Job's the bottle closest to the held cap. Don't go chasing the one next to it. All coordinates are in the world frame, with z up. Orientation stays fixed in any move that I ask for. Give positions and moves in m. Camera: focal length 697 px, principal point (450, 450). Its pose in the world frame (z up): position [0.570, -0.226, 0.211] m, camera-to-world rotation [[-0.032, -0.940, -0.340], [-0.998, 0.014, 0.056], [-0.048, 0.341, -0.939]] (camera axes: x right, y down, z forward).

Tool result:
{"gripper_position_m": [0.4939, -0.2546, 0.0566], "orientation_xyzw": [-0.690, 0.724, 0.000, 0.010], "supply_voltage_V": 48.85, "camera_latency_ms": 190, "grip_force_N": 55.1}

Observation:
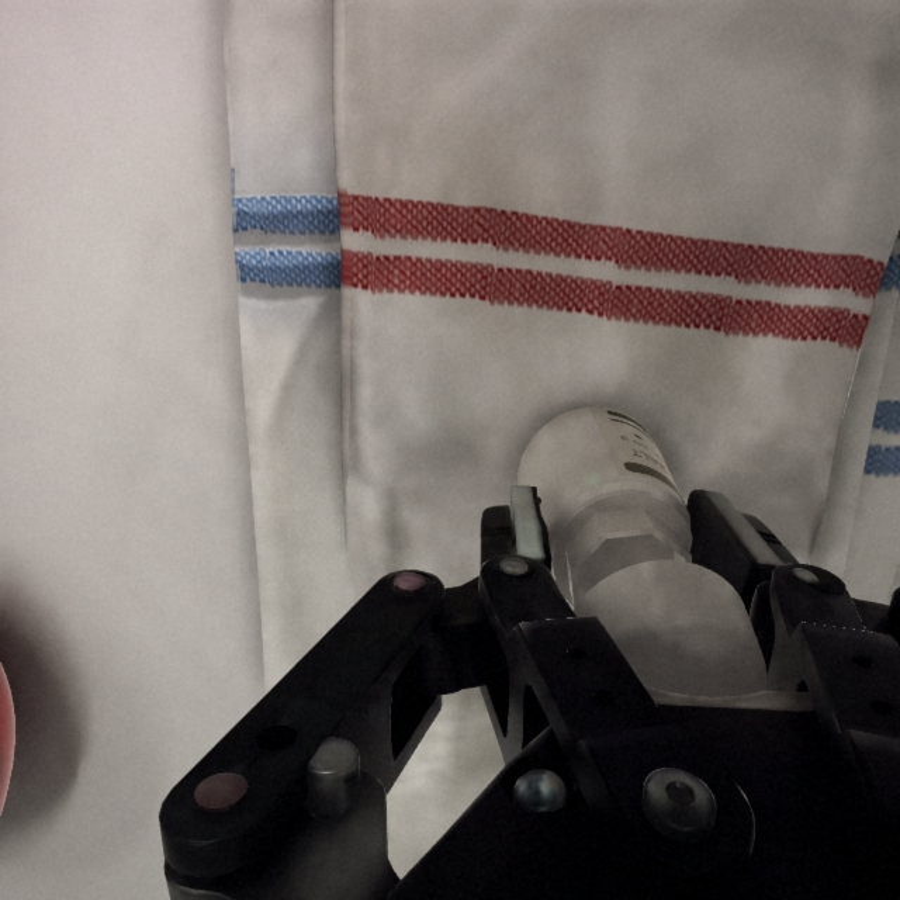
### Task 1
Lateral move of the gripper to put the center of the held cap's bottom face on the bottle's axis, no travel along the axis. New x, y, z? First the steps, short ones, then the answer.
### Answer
Now at [0.4939, -0.2546, 0.0566]
Move by [-0.0054, -0.0020, 0.0000]
x: 0.4939 - 0.0054 = 0.4885
y: -0.2546 - 0.0020 = -0.2566
z: 0.0566 + 0.0000 = 0.0566
Answer: [0.4885, -0.2566, 0.0566]
